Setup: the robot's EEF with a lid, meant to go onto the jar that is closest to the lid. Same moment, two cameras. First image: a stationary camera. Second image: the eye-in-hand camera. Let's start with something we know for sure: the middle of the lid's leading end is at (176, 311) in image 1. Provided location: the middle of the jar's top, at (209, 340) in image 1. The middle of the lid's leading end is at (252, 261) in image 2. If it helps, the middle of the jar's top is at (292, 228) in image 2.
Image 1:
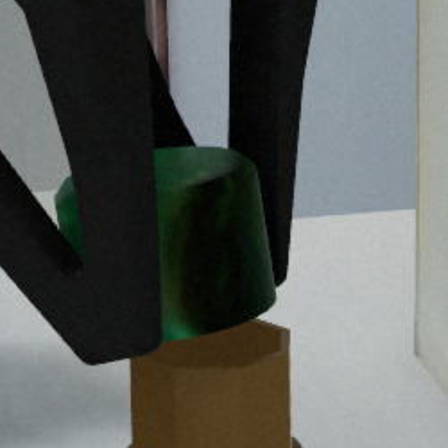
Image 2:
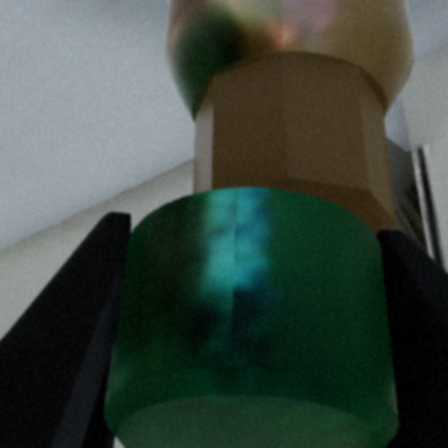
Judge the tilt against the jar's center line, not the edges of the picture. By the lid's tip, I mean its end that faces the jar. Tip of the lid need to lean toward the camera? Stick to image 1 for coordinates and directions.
No
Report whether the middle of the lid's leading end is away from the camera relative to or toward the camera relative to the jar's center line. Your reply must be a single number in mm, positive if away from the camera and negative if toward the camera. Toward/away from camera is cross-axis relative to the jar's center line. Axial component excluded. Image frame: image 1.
-3.2
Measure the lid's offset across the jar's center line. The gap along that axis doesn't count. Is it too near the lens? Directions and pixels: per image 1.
Yes
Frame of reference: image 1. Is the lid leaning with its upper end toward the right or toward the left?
Its upper end is leaning toward the left.
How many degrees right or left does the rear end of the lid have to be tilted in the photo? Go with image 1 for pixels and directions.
6° right.
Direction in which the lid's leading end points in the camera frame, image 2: [0.05, -0.79, 0.61]
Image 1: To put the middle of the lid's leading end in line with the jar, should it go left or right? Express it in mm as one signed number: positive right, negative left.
5.1
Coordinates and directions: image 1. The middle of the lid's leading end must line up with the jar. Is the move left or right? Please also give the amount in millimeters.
Right, 5.1 mm
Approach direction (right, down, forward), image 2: [0.03, -0.86, 0.51]
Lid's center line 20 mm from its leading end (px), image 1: (158, 188)
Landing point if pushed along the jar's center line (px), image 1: (177, 347)
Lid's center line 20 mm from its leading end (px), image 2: (252, 418)
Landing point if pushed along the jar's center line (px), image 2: (252, 219)
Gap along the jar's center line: 6.1 mm
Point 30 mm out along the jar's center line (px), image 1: (204, 157)
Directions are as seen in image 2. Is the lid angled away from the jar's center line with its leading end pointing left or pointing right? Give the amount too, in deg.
0°
